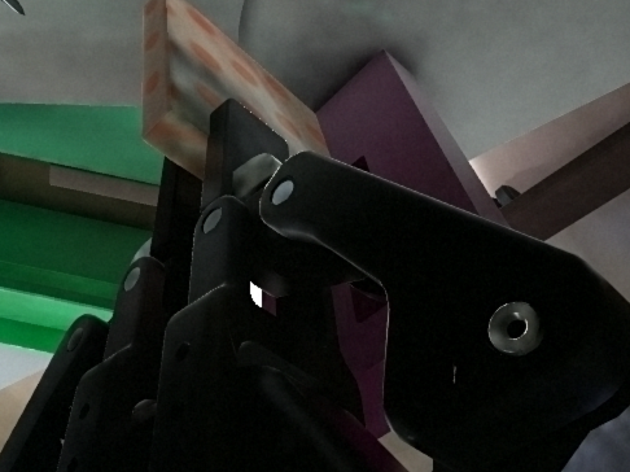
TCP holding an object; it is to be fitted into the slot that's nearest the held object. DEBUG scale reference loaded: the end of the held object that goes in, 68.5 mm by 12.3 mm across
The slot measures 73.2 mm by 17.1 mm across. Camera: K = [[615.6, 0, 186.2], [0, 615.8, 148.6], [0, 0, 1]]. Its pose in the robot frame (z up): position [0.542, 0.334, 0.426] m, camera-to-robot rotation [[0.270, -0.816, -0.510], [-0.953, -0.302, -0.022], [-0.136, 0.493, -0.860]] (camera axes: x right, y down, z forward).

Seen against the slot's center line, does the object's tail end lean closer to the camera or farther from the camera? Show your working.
If it were straight, the object would be seen about 65° from end-on
It's seen about 51° from end-on
Its tail end leans 65 - 51 = 14° closer to the camera, so its leading end points farther from the camera
Final answer: Closer
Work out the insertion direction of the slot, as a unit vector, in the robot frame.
[-0.39, -0.92, 0.00]
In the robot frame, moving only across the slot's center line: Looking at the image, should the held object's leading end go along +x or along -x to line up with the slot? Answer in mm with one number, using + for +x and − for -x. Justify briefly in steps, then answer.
Move down in the image ≈ 2.8 mm, along [-0.85, 0.36, 0.39]
Move farther from the camera ≈ -13.8 mm, along [-0.36, 0.15, -0.92]
x: 2.8 × -0.85 + -13.8 × -0.36 = 2.6 mm
Final answer: +2.6
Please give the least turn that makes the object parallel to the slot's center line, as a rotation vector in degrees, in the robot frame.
[-13, 6, 3]
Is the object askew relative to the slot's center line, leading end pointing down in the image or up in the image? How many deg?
Up, 3°
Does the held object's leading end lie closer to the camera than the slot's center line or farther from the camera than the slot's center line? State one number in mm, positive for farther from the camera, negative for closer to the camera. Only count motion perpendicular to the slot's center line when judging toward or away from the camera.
+13.8
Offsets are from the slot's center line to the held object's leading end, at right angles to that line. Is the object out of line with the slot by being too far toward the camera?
No
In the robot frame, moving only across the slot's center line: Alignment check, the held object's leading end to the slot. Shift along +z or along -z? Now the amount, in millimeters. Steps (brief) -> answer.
Move down in the image ≈ 2.8 mm, along [-0.85, 0.36, 0.39]
Move farther from the camera ≈ -13.8 mm, along [-0.36, 0.15, -0.92]
z: 2.8 × 0.39 + -13.8 × -0.92 = 13.8 mm
Final answer: +z, 13.8 mm
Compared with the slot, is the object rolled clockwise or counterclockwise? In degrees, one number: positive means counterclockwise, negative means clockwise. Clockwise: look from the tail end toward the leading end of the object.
-4
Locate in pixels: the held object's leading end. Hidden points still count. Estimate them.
(325, 186)
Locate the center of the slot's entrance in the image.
(361, 226)
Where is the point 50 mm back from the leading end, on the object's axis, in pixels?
(213, 106)
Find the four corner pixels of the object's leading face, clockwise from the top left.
(292, 133), (316, 113), (368, 256), (335, 278)
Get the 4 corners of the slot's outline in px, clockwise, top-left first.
(328, 184), (363, 153), (408, 289), (357, 325)
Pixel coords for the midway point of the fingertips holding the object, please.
(225, 149)
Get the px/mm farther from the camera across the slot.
1.7
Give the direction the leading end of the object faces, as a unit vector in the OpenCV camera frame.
[0.75, 0.49, 0.45]
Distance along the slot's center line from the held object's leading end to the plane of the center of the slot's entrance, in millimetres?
11.6 mm
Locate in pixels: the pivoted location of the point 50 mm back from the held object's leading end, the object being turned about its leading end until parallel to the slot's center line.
(208, 91)
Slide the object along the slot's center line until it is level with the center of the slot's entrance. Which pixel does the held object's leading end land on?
(350, 206)
